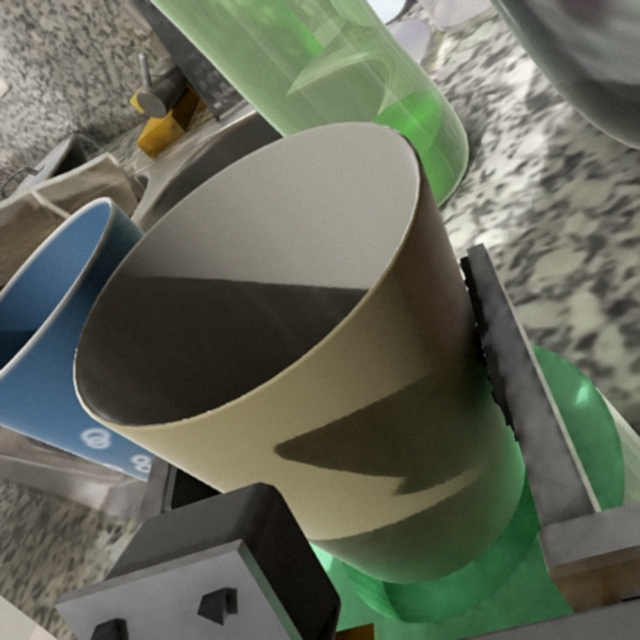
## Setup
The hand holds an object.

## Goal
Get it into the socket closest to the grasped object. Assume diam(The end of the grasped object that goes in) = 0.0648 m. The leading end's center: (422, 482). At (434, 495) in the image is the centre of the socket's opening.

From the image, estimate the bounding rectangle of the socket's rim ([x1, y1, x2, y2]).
[339, 389, 549, 623]
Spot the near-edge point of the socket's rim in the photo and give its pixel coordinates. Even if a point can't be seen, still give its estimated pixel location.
(520, 563)
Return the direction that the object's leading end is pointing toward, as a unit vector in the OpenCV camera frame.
[0.50, 0.64, 0.59]
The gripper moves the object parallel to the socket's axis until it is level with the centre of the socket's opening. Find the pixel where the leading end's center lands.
(437, 493)
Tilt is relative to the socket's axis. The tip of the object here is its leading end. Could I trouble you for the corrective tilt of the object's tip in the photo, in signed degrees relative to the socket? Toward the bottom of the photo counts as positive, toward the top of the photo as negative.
-8°
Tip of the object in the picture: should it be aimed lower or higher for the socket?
higher
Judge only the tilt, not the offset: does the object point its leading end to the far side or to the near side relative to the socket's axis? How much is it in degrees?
far side, 7°
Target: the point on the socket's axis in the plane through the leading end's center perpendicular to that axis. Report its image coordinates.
(419, 484)
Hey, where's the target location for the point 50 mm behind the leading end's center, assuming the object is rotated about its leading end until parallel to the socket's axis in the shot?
(305, 391)
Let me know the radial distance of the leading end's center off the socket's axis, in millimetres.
1.1 mm
